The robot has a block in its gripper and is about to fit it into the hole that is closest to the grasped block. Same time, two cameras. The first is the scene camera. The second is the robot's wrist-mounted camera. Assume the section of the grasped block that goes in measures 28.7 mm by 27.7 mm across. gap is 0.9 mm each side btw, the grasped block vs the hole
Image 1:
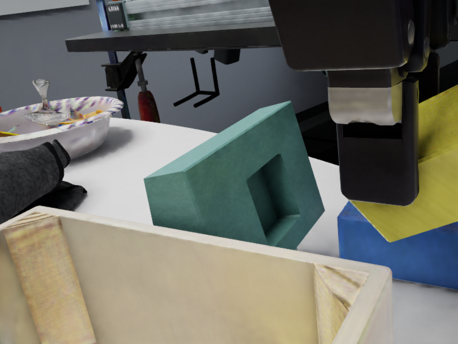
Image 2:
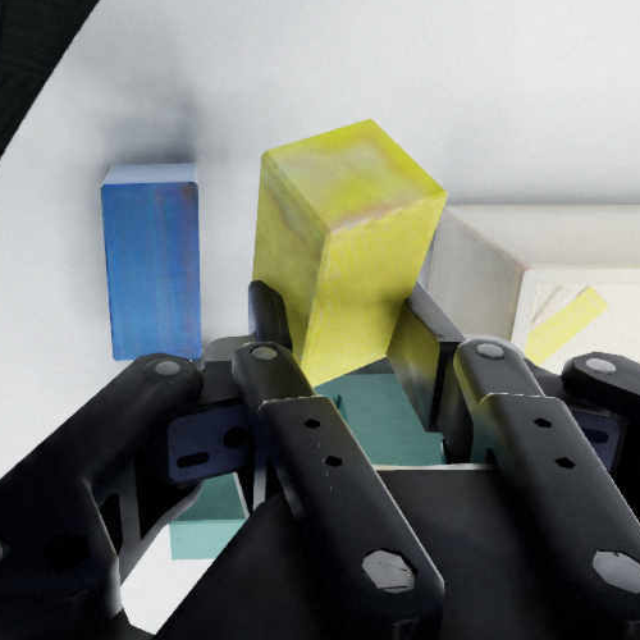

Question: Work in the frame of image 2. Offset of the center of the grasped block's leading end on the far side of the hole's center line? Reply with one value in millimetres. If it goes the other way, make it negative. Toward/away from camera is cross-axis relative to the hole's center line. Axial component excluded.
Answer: 0

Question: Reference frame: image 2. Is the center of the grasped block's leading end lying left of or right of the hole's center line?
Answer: right

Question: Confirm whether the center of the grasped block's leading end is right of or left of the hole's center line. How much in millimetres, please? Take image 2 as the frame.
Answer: right, 2 mm

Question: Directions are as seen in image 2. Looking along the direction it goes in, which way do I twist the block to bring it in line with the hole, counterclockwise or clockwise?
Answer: Twist it 23° clockwise.

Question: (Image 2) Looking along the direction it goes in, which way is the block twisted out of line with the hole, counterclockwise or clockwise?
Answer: It's twisted 23° counterclockwise out of line.

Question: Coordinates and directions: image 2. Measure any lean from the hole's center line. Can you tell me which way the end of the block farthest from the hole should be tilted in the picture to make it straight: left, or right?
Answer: Left

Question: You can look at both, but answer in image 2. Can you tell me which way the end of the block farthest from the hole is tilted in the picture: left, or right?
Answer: Right

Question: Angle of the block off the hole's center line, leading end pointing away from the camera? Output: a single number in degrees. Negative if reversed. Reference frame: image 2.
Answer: 15

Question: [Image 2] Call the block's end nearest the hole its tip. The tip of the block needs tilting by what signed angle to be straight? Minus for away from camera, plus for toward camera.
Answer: +15°

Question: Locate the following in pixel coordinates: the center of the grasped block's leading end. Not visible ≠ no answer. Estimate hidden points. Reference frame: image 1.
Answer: (366, 189)

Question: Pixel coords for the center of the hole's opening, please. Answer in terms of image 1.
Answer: (275, 199)

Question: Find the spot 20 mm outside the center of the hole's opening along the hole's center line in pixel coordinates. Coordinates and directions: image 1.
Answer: (321, 193)

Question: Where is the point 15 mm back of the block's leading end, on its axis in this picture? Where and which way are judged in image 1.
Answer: (406, 173)

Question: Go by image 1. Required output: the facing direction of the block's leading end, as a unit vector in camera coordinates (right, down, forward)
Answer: [-0.70, 0.38, 0.61]

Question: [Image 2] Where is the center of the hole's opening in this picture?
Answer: (300, 430)

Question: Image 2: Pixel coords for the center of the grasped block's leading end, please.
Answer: (317, 335)

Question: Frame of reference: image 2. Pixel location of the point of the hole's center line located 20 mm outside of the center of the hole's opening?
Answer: (305, 383)

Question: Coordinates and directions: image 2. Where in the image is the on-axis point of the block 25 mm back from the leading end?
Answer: (329, 277)

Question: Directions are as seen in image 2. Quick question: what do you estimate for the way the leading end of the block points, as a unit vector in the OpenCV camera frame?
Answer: [0.01, 0.66, 0.75]

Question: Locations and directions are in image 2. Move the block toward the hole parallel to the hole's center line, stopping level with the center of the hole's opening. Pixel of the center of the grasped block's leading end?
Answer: (307, 430)

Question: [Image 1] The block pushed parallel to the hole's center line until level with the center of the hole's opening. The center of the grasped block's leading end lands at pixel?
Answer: (273, 201)
